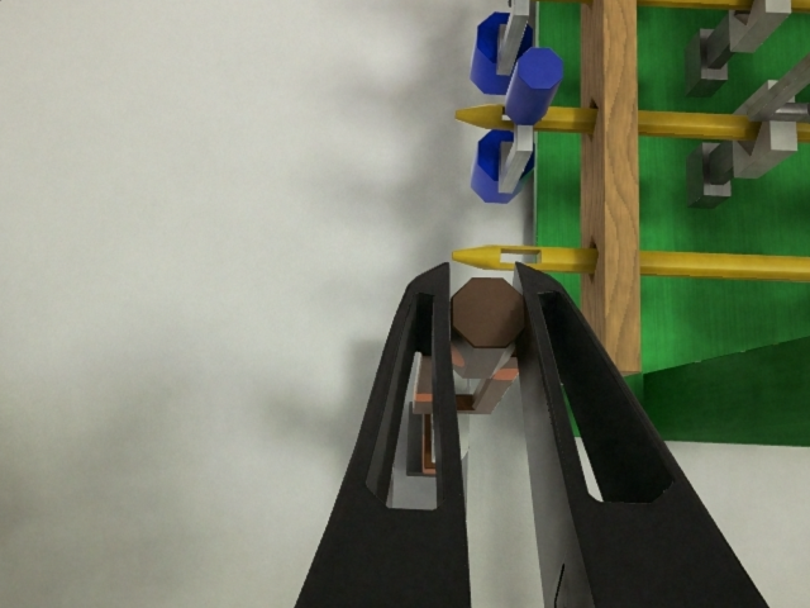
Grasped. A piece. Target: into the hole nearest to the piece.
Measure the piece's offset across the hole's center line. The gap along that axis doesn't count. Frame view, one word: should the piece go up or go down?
up

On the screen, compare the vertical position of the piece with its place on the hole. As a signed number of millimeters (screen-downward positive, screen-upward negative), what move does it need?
-1 mm

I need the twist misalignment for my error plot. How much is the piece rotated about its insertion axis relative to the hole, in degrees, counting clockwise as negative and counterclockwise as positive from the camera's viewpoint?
2°

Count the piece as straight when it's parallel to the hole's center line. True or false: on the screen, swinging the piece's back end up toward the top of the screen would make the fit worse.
True

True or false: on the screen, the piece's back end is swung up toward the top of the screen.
True

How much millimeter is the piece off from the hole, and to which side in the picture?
2 mm to the right
